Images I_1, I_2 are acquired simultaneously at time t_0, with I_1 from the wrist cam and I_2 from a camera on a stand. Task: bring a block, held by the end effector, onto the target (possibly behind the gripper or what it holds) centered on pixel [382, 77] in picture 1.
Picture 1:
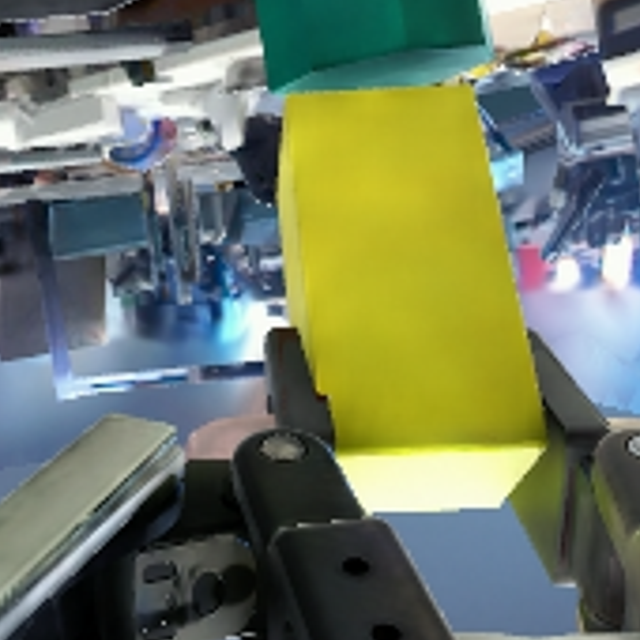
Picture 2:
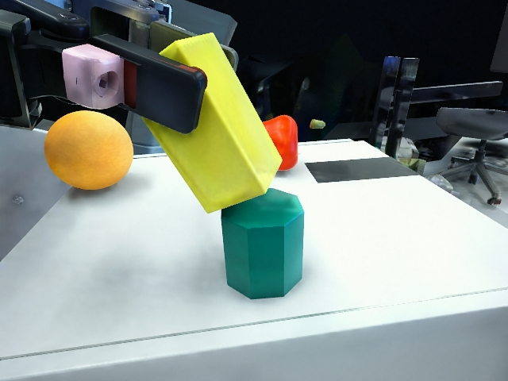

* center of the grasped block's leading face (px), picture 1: [367, 141]
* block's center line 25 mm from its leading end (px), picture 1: [386, 270]
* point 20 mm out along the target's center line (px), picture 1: [399, 190]
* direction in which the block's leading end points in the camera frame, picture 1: [-0.03, -0.88, 0.48]
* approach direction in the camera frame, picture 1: [-0.14, -0.99, 0.04]
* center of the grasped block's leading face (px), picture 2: [246, 186]
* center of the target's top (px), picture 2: [261, 205]
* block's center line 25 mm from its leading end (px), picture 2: [216, 137]
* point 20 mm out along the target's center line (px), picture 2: [260, 164]
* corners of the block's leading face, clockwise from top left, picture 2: [231, 181], [283, 160], [266, 194], [206, 215]
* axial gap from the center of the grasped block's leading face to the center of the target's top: 11.2 mm
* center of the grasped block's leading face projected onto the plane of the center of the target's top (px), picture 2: [247, 209]
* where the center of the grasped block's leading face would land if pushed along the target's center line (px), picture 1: [357, 76]
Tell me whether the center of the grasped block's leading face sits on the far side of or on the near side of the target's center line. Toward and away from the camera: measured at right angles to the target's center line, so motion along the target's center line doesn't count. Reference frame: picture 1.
near side
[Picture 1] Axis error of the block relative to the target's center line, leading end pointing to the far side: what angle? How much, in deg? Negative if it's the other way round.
27
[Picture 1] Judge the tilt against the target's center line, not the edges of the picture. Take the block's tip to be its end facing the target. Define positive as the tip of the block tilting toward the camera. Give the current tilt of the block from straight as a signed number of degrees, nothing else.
-27
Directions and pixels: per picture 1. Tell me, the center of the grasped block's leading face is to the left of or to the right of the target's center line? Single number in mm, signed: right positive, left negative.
-4.1
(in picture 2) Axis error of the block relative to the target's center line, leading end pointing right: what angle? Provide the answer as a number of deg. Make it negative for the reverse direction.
27
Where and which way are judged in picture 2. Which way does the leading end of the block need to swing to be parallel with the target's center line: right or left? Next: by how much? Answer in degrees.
27° left
